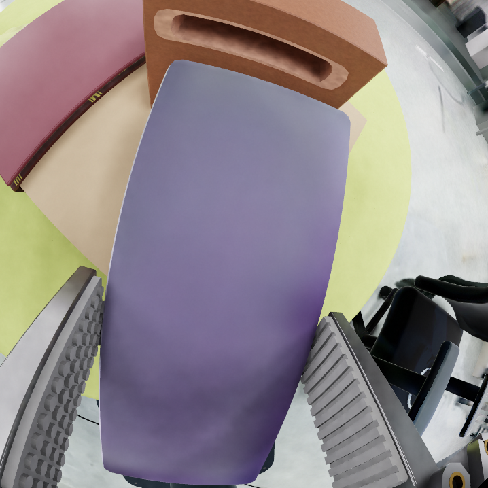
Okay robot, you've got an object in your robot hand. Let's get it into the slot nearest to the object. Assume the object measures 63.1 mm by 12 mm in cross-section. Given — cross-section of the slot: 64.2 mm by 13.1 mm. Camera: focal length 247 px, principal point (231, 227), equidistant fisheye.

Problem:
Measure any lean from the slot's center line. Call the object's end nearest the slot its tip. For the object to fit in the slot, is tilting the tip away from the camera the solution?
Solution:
Yes
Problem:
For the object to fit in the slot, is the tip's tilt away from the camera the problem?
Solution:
No
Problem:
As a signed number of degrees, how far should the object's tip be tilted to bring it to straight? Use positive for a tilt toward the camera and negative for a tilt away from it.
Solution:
-6°
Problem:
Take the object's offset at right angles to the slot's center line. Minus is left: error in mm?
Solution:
7.2 mm
